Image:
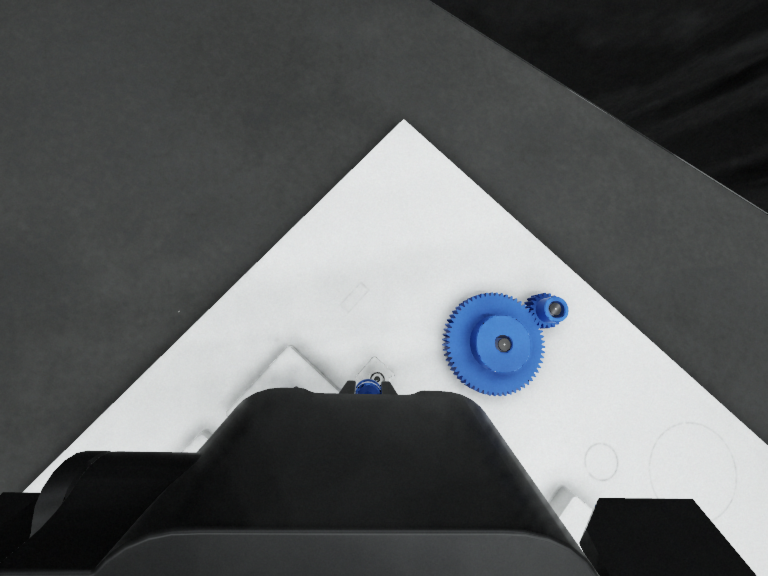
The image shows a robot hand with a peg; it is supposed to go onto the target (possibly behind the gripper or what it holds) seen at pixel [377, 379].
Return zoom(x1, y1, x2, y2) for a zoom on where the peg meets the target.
zoom(320, 340, 420, 440)
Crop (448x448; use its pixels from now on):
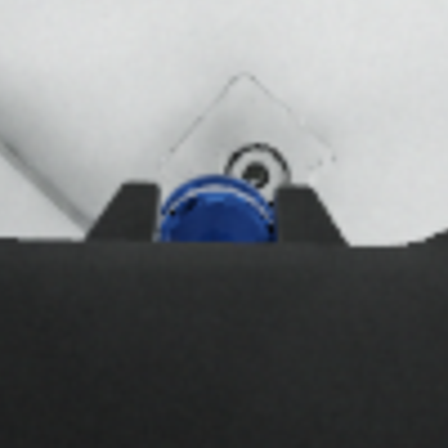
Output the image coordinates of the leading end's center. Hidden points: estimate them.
(215, 236)
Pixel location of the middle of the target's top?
(257, 178)
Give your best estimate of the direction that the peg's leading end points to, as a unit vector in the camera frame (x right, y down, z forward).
[-0.04, 0.17, 0.99]
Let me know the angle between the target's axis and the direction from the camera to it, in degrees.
8.2°
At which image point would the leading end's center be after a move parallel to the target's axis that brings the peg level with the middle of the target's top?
(209, 216)
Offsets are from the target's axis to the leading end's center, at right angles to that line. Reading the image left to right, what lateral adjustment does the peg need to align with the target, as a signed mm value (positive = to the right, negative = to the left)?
+6.0 mm
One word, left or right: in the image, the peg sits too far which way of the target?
left
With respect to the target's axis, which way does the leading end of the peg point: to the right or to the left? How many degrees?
Can't tell exactly from this view: probably between 24.0° left and 12.0° right. A closer look or another angle would help.
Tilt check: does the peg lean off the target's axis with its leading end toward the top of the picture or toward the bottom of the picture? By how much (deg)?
Unclear from this view: probably between 13.0° up and 23.0° down. I'd look again from closer, or from another side.
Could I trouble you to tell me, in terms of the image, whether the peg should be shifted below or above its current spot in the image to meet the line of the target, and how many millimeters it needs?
Above, 4.5 mm
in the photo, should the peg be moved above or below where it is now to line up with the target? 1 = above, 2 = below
1
